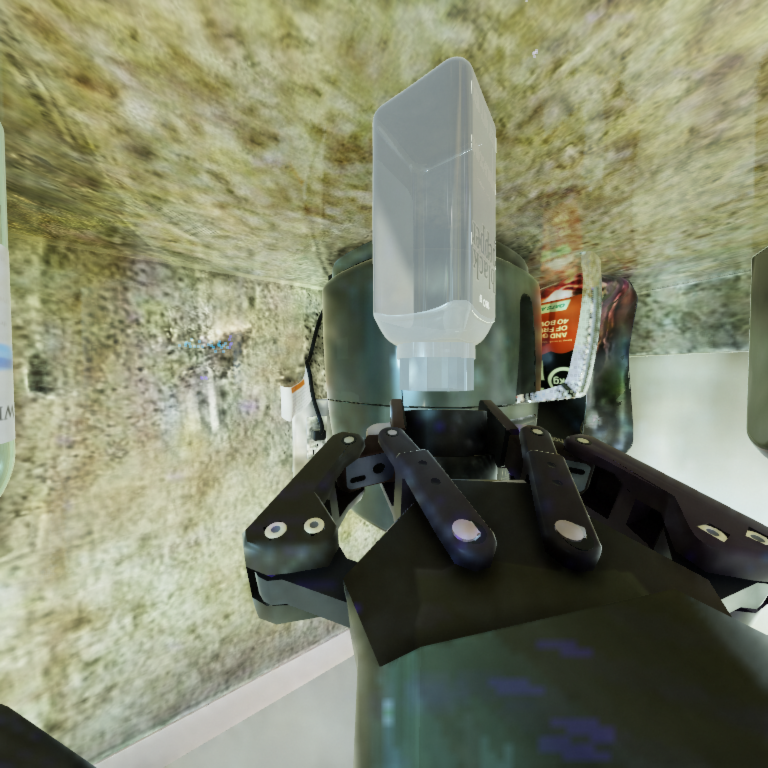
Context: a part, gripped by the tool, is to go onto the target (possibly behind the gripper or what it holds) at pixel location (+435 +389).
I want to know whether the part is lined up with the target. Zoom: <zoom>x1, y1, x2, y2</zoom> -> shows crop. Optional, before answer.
<zoom>350, 320, 520, 490</zoom>
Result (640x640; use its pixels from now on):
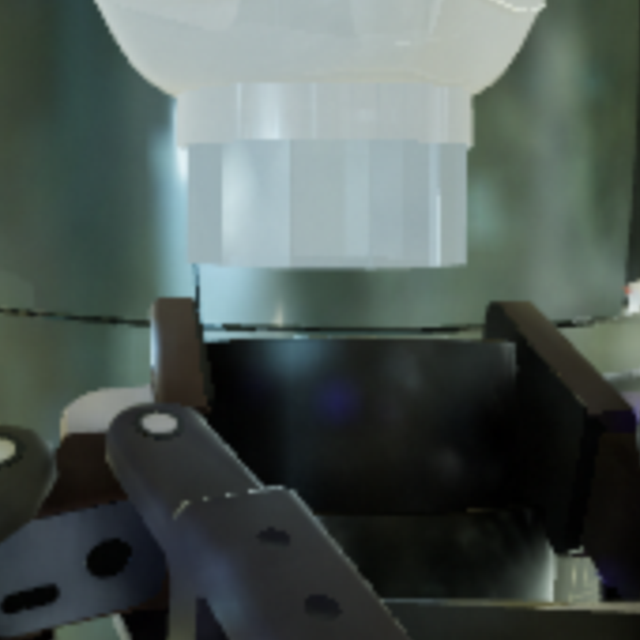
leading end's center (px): [349, 342]
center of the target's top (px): [321, 261]
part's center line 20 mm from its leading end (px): [353, 479]
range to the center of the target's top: 16.1 cm
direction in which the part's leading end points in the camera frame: [0.00, -0.99, 0.15]
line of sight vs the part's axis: 86.9°
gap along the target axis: 12.1 mm
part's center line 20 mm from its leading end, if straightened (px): [348, 475]
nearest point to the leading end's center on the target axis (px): [321, 342]
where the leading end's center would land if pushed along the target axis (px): [349, 261]
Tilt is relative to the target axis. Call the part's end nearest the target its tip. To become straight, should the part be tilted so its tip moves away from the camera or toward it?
It should be tilted so its tip moves toward the camera.
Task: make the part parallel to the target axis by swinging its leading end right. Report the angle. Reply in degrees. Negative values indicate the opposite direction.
1.8
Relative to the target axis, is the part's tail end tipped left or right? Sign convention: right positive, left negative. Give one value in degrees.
1.8
